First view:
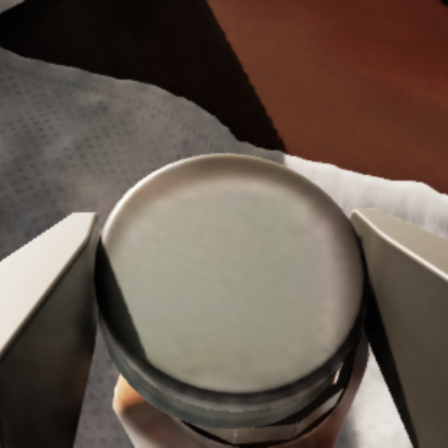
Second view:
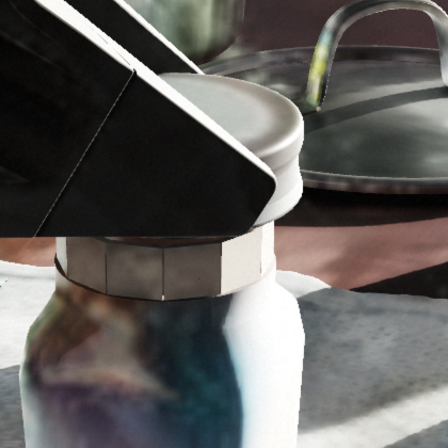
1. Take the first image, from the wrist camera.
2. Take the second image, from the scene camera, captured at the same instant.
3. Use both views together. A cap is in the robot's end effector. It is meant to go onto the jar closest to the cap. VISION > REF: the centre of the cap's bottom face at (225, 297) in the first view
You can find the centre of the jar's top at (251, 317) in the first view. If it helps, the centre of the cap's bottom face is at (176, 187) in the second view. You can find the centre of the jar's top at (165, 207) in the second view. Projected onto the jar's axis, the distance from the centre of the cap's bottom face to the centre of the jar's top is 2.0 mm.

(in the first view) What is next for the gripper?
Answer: Swing the cap's top 3.8 degrees left, pivoting on its leading end. Shift the cap 4 mm right and 2 mm to the near side. Then push it straight on.
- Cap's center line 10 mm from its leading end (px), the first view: (231, 270)
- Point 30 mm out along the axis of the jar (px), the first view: (263, 223)
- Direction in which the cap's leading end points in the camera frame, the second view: [-0.01, 0.87, 0.49]
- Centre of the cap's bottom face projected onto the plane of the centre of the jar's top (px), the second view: (176, 198)
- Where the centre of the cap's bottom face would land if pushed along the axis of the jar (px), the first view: (225, 302)
